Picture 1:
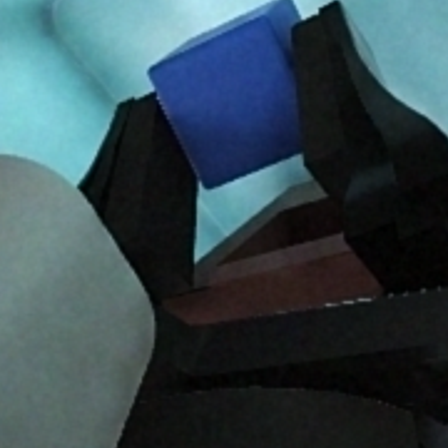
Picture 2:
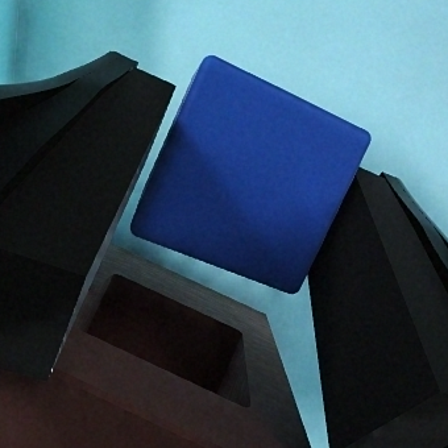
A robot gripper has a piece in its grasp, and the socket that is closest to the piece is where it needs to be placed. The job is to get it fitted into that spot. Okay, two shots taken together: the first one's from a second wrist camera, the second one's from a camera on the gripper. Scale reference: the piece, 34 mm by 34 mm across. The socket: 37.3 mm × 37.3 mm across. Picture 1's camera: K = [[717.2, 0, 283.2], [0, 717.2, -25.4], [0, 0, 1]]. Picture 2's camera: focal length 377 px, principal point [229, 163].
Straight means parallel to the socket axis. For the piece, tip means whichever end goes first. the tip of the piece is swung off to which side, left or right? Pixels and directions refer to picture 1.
right

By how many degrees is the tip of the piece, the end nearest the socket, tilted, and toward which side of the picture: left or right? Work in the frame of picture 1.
4° to the right

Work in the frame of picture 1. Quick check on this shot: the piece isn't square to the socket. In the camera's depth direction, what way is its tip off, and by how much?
Away from the camera, 8°
